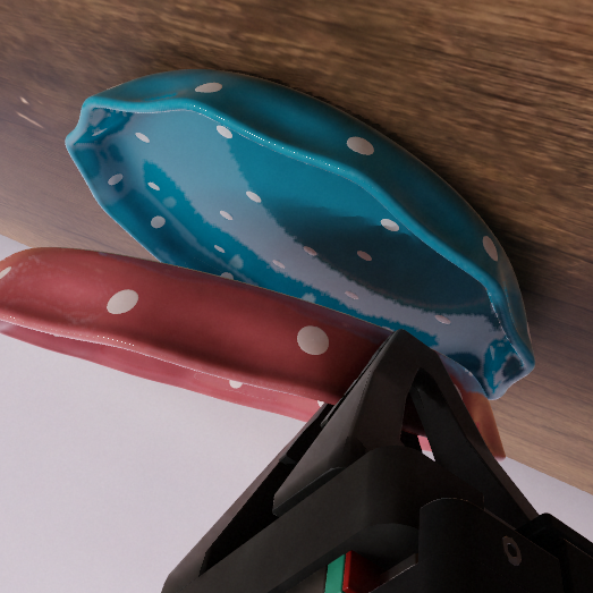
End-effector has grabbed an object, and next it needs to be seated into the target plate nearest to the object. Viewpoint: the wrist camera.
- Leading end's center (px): x=251, y=329
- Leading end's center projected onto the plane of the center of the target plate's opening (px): x=284, y=272
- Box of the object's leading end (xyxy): [14, 245, 479, 389]
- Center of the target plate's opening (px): x=285, y=274
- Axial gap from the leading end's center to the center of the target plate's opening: 26 mm
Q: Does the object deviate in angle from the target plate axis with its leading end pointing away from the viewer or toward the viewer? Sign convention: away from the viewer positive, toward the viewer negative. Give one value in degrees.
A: -5.4
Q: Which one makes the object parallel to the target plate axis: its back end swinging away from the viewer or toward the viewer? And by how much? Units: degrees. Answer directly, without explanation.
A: Toward, 5.4°
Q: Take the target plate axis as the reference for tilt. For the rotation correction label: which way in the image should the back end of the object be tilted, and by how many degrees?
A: Left, 14.4°
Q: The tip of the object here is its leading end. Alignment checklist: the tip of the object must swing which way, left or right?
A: right
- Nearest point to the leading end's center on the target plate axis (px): x=252, y=331
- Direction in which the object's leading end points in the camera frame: [0.24, -0.91, 0.33]
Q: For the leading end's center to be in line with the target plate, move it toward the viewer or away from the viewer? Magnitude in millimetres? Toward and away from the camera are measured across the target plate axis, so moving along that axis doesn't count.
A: Away, 1 mm
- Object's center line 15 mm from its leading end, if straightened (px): x=230, y=363
